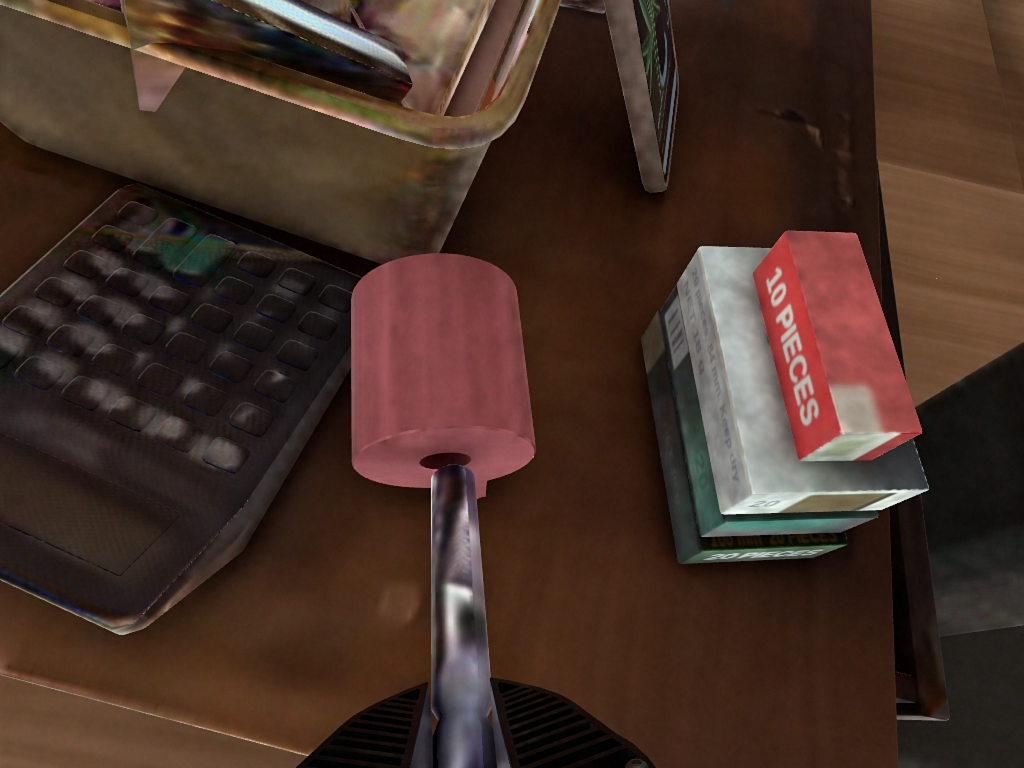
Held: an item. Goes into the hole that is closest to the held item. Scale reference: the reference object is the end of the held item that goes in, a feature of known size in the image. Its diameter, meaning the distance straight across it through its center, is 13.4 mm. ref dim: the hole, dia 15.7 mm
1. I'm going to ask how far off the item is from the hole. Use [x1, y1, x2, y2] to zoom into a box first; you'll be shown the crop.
[310, 410, 530, 630]
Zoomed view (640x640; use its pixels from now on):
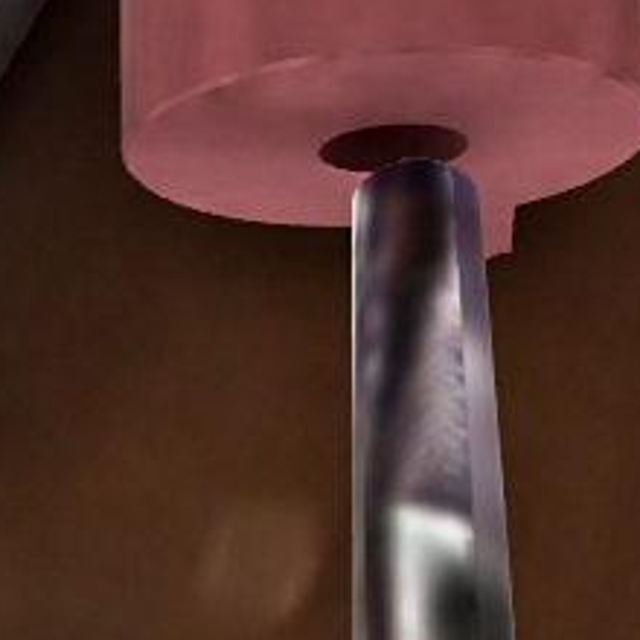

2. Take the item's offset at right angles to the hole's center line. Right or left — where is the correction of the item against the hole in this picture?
Left

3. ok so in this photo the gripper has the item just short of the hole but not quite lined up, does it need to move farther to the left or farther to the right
farther to the left

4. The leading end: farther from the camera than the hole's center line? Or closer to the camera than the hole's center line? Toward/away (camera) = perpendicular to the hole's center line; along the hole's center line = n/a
closer

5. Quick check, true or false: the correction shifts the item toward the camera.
False

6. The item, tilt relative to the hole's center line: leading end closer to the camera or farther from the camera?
farther

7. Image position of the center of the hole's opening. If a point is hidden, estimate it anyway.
[394, 149]

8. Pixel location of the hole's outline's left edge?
[317, 154]

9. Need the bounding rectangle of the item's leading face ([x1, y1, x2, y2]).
[361, 148, 469, 215]

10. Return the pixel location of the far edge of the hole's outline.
[395, 172]

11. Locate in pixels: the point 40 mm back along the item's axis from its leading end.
[430, 537]

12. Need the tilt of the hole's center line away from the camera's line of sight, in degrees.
71°

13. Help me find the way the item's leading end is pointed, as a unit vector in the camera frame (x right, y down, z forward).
[-0.09, -0.69, 0.71]

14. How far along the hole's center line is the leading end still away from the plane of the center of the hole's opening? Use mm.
4.4 mm

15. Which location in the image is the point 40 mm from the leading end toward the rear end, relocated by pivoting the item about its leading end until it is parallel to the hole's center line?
[442, 587]

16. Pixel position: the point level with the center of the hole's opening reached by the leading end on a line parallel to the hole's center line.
[412, 142]
